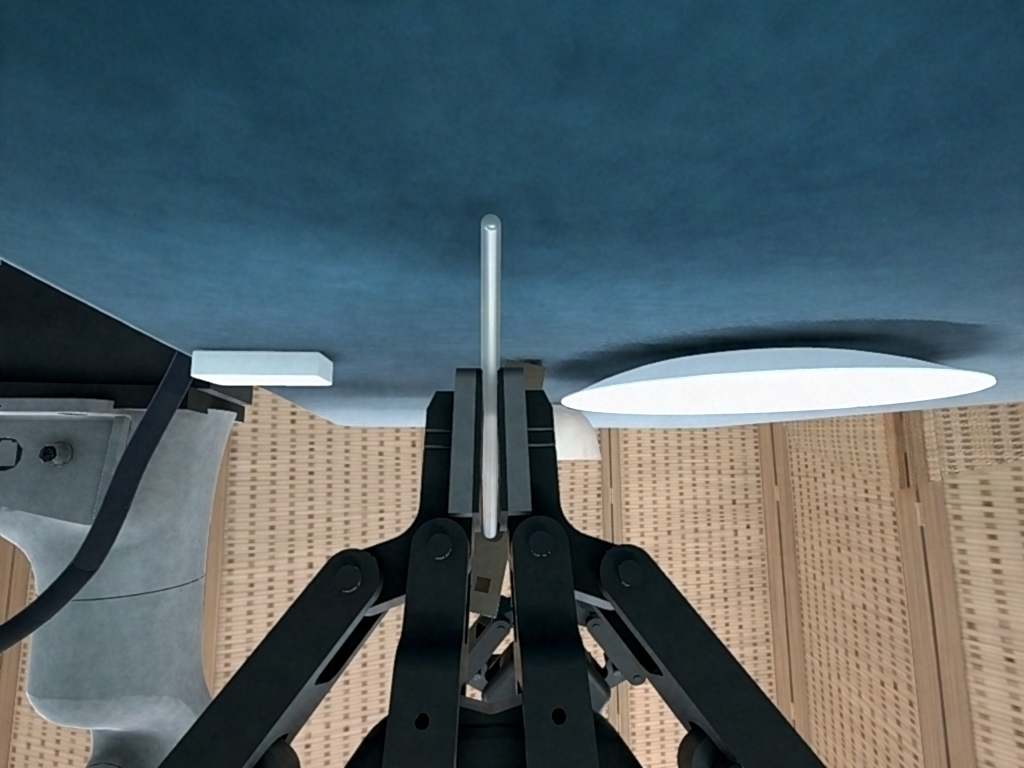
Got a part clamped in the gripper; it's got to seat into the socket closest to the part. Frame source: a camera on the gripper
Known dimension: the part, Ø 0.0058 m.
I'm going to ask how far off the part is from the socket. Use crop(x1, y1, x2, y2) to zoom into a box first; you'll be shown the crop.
crop(440, 500, 540, 600)
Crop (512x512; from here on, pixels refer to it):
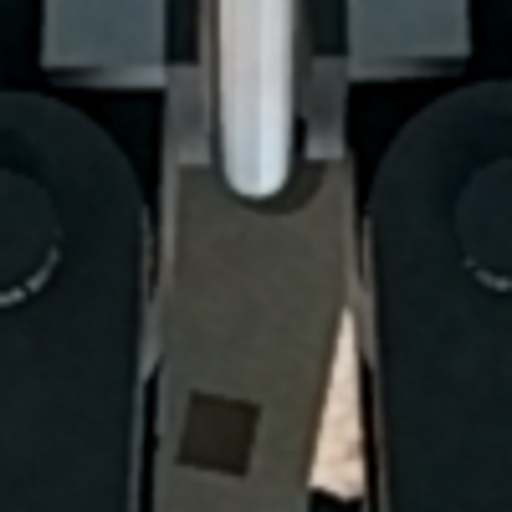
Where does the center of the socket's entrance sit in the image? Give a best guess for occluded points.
(274, 163)
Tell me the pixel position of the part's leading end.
(256, 166)
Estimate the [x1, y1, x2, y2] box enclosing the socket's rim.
[223, 110, 326, 216]
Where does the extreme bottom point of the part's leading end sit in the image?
(255, 199)
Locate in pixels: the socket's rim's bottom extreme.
(274, 216)
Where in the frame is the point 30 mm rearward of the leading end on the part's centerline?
(256, 51)
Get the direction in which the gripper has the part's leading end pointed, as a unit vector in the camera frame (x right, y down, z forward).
[-0.04, 0.55, 0.83]
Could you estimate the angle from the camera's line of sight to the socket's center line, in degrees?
8.3°
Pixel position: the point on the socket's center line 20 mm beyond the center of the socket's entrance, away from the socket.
(274, 197)
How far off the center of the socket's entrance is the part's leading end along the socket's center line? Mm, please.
Can't tell exactly when looking along the axis: probably 8 to 35 mm. A look from the side would settle it.
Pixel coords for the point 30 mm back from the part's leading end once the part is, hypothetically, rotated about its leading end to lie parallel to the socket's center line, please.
(252, 223)
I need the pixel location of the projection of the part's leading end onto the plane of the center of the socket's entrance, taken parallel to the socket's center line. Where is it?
(257, 145)
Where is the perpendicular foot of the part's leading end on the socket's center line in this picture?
(274, 185)
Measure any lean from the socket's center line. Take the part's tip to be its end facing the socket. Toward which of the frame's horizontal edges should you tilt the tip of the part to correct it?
Toward the top edge
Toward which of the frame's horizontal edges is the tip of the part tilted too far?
Toward the bottom edge
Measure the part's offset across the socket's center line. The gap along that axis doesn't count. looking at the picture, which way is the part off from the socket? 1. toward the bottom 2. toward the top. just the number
2
